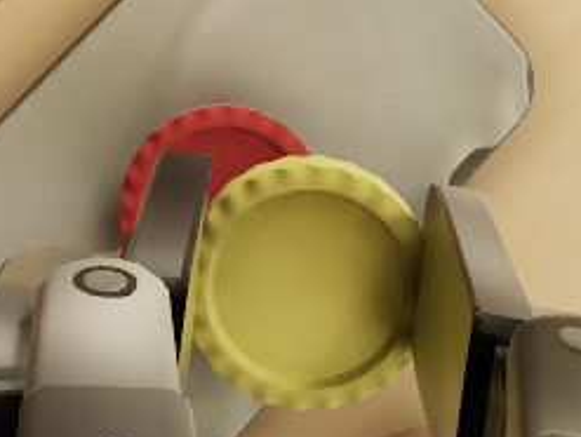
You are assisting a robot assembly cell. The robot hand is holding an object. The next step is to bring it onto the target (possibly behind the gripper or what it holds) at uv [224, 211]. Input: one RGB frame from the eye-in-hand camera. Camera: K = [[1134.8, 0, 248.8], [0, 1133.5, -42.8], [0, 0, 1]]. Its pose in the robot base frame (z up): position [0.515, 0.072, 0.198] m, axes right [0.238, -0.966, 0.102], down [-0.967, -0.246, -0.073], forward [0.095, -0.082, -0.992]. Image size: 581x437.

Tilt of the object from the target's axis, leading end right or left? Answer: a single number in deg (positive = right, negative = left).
7

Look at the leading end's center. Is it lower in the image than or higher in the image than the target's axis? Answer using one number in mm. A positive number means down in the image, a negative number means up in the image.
4

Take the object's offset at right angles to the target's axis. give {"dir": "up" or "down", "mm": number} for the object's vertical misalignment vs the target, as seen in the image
{"dir": "down", "mm": 4}

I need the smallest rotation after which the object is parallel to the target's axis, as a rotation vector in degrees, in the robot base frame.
[5, 10, 0]

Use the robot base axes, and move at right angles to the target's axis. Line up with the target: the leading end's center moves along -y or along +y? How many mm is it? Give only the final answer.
+y, 10 mm

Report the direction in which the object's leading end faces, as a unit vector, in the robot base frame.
[0.18, -0.08, -0.98]

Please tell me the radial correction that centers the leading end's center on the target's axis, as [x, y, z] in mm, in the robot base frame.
[2.2, 9.7, 0.0]
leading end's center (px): (307, 273)
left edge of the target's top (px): (118, 213)
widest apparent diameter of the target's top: 214 px
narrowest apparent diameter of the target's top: 206 px
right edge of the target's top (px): (328, 210)
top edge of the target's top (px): (224, 105)
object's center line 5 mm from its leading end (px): (308, 287)
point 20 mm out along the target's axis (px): (236, 233)
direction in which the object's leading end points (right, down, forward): [0.02, -0.08, 1.00]

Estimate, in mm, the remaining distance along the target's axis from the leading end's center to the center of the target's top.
Can't tell exactly from nearly end-on: about 15 to 33 mm. A side view would settle it.
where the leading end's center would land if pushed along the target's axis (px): (282, 240)
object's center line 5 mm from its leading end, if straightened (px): (313, 281)
